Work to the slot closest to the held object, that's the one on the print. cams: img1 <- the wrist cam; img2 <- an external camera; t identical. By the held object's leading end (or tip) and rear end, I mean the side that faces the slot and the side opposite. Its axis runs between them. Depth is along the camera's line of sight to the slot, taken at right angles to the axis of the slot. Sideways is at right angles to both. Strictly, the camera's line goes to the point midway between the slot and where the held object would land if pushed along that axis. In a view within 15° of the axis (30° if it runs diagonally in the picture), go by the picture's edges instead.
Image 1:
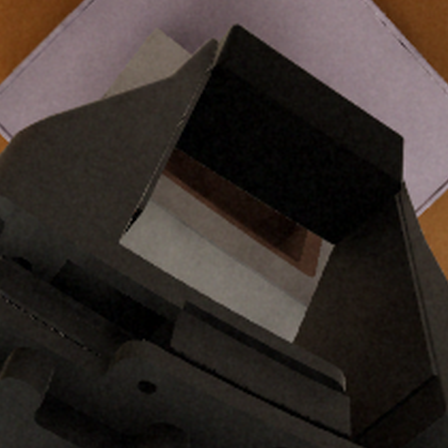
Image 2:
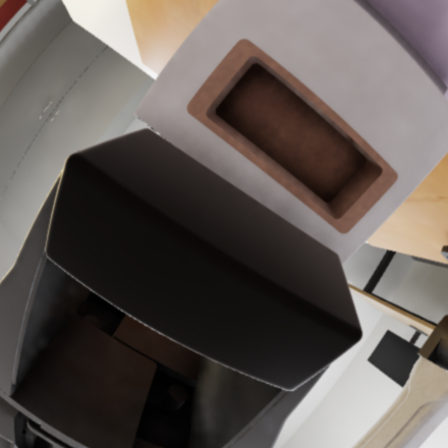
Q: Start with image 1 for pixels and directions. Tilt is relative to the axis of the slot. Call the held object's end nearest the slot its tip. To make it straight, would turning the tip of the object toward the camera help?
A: Yes

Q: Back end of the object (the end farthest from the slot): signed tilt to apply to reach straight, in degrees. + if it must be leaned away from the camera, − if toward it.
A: 3°

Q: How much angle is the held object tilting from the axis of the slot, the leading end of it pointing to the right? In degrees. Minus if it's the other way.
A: 1

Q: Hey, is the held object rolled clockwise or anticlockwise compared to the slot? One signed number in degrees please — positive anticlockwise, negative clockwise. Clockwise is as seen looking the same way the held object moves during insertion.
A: 4

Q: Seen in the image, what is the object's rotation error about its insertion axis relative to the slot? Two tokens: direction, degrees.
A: anticlockwise 4

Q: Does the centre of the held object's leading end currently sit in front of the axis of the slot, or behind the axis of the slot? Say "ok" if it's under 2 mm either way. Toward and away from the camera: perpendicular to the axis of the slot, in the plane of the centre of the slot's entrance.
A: in front

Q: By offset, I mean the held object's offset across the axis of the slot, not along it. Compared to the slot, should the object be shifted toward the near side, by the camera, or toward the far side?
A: Toward the far side, 23.8 mm.
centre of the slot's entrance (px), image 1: (233,187)
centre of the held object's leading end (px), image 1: (256,170)
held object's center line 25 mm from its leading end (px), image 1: (317,107)
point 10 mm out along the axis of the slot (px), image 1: (253,168)
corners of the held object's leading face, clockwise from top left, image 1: (179,89), (342,194), (335,249), (156,138)
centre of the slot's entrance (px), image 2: (298,141)
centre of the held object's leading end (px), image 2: (222,226)
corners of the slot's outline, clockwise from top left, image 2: (253,53), (384,170), (337,221), (203,114)
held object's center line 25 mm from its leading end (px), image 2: (191,303)
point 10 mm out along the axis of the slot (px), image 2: (303,146)
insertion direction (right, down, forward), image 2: [-0.06, -0.38, 0.92]
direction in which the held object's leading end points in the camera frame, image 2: [-0.01, -0.40, 0.92]
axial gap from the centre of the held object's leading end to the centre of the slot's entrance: 27.1 mm
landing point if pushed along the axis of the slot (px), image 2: (235,189)
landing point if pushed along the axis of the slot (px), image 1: (196,228)

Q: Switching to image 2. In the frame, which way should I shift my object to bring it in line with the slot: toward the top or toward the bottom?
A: top

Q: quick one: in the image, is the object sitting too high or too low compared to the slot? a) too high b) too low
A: b
